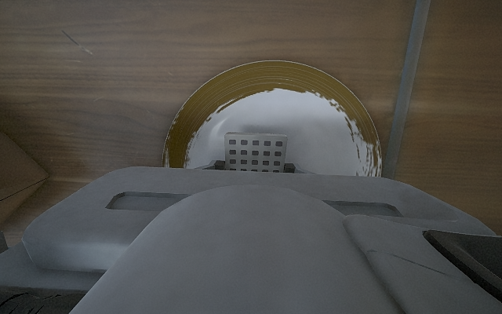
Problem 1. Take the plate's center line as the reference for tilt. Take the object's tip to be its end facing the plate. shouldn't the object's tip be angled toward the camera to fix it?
no
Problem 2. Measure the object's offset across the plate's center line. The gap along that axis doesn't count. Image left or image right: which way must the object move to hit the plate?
Image right
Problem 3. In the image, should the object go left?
No
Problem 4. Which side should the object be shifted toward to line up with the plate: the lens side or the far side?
the far side
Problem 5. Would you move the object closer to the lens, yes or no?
No
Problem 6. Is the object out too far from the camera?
No
